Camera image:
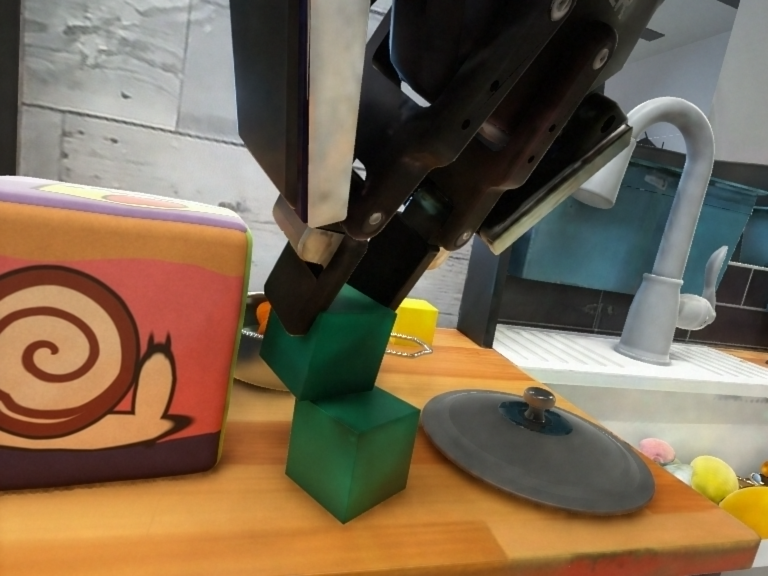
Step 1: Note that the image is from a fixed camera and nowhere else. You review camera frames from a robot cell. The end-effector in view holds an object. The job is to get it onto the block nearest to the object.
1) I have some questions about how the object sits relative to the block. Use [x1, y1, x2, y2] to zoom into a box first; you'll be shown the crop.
[120, 110, 500, 490]
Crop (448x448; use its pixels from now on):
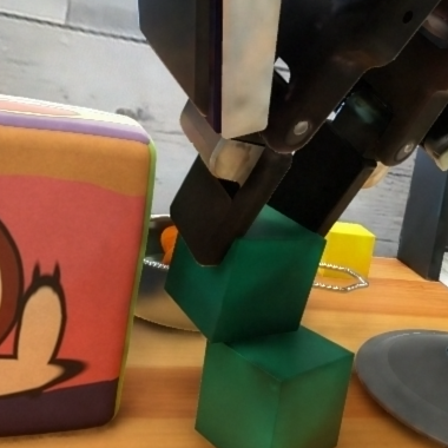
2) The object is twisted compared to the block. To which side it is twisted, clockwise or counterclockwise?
Clockwise
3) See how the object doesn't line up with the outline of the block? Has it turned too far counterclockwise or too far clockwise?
clockwise
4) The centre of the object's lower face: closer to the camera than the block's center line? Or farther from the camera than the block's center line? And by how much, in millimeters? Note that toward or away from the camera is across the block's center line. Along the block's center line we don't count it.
10.3 mm farther
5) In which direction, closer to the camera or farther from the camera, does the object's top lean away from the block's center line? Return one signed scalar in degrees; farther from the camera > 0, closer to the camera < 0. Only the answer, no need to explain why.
-6
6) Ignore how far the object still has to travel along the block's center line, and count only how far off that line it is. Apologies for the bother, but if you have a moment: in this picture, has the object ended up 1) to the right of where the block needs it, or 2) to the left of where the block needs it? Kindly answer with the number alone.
2
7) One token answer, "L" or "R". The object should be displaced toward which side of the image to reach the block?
R
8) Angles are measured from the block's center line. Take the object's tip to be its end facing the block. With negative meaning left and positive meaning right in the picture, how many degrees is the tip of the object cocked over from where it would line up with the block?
-7°
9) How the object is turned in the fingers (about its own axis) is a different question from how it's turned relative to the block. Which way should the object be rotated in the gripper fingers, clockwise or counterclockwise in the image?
Counterclockwise
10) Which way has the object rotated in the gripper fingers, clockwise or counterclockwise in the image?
Clockwise
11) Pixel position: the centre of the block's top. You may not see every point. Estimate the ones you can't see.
(282, 342)
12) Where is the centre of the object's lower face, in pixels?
(230, 310)
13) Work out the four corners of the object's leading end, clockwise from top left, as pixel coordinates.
(162, 289), (246, 283), (298, 331), (210, 345)
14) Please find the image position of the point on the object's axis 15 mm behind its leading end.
(243, 264)
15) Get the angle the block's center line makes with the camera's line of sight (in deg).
65
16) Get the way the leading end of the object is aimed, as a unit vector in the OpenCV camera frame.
[-0.29, 0.92, 0.25]
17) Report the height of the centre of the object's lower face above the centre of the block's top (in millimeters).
3.1
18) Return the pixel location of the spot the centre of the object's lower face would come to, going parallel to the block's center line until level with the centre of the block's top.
(229, 320)
